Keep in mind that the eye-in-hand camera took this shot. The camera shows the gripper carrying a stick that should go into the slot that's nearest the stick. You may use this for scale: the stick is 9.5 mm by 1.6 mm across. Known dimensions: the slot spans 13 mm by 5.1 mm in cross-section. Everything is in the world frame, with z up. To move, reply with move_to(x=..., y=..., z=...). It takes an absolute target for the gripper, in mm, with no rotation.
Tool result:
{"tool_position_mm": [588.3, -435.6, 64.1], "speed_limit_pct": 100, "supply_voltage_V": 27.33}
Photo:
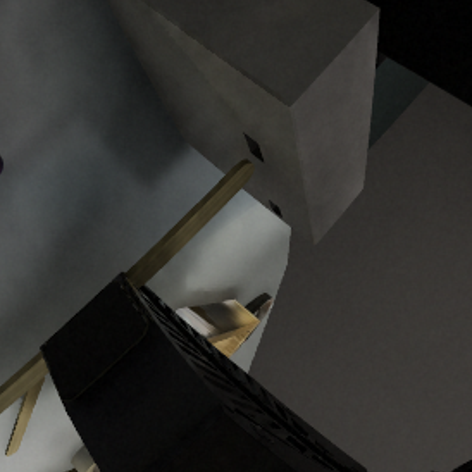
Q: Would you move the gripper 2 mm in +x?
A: move_to(x=590.3, y=-435.6, z=64.1)
